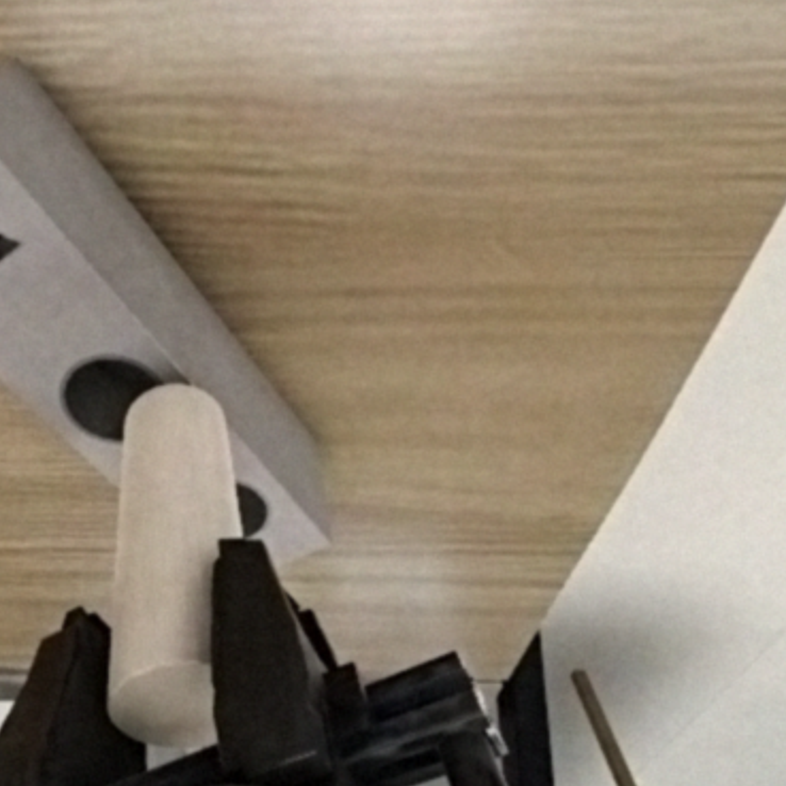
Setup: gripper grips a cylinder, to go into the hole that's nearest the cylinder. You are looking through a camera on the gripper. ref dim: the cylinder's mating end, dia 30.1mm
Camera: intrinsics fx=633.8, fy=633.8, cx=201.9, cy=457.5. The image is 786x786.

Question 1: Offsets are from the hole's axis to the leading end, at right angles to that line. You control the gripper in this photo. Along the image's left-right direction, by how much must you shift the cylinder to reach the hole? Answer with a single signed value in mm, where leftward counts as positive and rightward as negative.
+19.2 mm

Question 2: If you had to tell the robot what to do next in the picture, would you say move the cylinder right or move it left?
I'd say move it left.

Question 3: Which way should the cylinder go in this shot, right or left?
It should go left.

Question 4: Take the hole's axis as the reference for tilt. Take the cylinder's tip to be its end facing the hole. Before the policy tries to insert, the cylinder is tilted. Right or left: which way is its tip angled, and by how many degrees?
Left, 5 degrees

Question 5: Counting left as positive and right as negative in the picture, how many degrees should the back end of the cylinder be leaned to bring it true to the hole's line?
5°

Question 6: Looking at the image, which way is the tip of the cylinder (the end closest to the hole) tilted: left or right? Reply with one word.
left

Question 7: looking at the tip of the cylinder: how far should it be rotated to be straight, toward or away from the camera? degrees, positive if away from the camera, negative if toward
-4°

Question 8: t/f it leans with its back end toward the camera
true

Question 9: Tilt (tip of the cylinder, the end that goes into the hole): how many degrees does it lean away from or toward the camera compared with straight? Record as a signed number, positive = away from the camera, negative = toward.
4°
